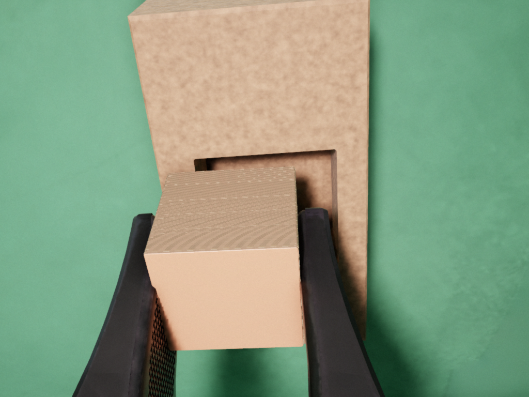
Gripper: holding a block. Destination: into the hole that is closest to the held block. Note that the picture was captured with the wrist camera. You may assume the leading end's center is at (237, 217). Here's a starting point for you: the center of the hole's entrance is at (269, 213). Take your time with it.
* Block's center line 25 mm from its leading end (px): (230, 288)
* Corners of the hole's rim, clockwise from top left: (193, 159), (336, 149), (338, 263), (211, 270)
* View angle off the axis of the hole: 30.7°
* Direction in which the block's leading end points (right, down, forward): [0.02, -0.58, 0.81]
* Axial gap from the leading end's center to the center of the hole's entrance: 3.2 mm
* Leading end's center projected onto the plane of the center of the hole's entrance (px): (238, 211)

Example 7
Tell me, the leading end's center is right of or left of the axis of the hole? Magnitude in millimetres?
Left, 8.3 mm

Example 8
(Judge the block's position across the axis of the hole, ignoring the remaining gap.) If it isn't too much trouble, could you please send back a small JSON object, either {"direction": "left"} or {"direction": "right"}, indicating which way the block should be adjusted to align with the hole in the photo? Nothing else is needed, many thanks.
{"direction": "right"}

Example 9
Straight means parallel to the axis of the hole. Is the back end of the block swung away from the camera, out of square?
Yes

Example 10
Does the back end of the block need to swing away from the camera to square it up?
No

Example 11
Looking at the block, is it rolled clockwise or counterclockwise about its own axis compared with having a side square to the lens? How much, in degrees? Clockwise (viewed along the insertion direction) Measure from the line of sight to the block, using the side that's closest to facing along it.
Counterclockwise, 10.6°
